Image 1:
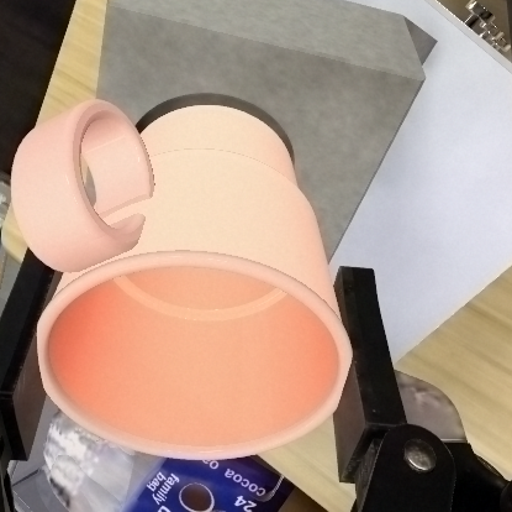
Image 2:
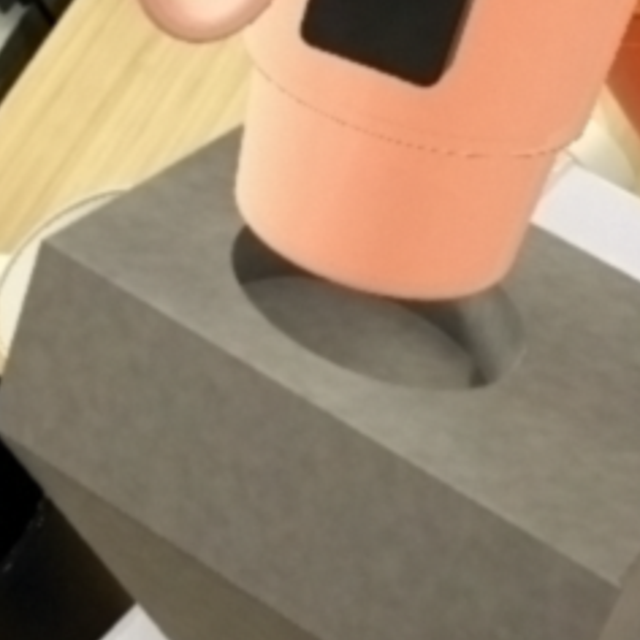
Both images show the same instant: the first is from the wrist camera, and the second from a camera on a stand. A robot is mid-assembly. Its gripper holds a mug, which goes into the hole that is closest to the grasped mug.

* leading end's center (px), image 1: [210, 174]
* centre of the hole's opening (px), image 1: [210, 164]
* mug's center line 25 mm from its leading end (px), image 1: [205, 232]
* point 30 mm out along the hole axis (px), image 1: [201, 236]
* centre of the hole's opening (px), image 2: [379, 293]
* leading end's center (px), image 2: [371, 227]
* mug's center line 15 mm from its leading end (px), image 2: [394, 148]
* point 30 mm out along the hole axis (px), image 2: [437, 141]
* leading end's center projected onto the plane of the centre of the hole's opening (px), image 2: [352, 278]
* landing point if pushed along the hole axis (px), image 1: [213, 151]

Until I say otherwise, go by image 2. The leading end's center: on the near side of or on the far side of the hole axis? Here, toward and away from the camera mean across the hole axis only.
far side

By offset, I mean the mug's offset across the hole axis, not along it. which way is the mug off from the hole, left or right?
left

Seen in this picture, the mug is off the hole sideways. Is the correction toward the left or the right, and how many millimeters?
Toward the right, 4.9 mm

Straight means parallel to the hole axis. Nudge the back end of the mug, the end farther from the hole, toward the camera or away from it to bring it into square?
Toward the camera

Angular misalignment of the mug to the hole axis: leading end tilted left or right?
right

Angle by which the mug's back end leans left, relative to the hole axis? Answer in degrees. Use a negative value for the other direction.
4

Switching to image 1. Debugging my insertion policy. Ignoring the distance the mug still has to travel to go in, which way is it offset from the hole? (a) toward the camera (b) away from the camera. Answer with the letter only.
a
